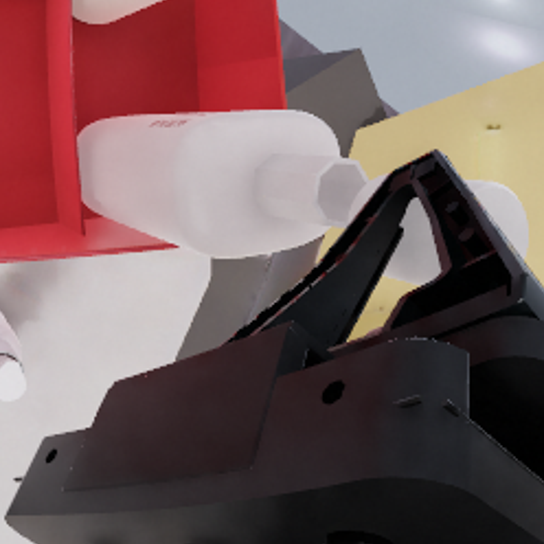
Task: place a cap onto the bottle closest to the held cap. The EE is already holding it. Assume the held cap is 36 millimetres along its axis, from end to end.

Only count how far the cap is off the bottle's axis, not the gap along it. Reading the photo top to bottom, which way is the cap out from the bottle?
Toward the bottom

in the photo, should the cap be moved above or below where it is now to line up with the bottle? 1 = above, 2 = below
1

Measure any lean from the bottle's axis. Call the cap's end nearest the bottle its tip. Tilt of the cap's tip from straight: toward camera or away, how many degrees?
Away, 7°
